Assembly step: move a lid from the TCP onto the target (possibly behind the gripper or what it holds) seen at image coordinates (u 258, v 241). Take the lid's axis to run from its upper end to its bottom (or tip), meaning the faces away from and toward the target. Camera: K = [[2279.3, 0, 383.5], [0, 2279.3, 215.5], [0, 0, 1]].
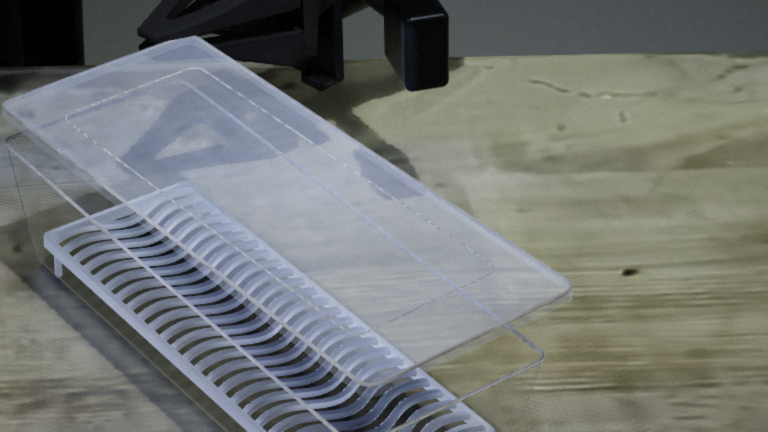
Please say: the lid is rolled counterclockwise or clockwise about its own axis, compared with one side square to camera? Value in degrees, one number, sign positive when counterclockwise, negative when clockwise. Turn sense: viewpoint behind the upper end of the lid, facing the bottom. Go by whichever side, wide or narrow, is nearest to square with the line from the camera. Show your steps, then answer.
Across its bottom, its midline runs from (165, 244) to (367, 158)
Square to the camera, that would run from (144, 206) to (393, 194)
So it's rolled about 34° counterclockwise
Final answer: +34

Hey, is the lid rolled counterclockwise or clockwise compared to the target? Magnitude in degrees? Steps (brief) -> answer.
Across its bottom, its midline runs from (165, 244) to (367, 158)
Matched to the target, that would run from (165, 243) to (367, 158)
So it's rolled about 0°
Final answer: 0°

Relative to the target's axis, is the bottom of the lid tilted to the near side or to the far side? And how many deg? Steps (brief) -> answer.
Bottom at (269, 200)
10 mm back along its center line: (268, 181)
If it were straight, that would be at (269, 181)
The difference has a component of 0.2 px to the far side
At about 1.25 px/mm, that's 0.2 / 1.25 = 0.2 mm
Its upper end leans asin(0.2 / 10) = 1° that way, so its bottom points to the near side
Final answer: 1° to the near side

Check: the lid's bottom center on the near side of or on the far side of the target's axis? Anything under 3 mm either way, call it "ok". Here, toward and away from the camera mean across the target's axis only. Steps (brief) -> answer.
Bottom at (269, 200), target at (258, 241)
Gap along the axis ≈ 19.1 mm
Pushed straight on, it lands at (268, 235)
Its miss has a component of 6.2 px to the far side
Scale that way ≈ 1.27 px/mm
Offset = 6.2 / 1.27 = 4.9 mm
Final answer: Far side

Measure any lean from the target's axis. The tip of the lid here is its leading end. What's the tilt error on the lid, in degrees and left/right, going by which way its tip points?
3° right

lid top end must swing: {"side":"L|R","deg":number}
{"side":"R","deg":3}

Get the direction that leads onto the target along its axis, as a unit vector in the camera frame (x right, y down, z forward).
[-0.04, 0.83, 0.56]

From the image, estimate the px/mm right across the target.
2.2

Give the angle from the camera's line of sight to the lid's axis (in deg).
57

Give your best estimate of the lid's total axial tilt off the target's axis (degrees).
3
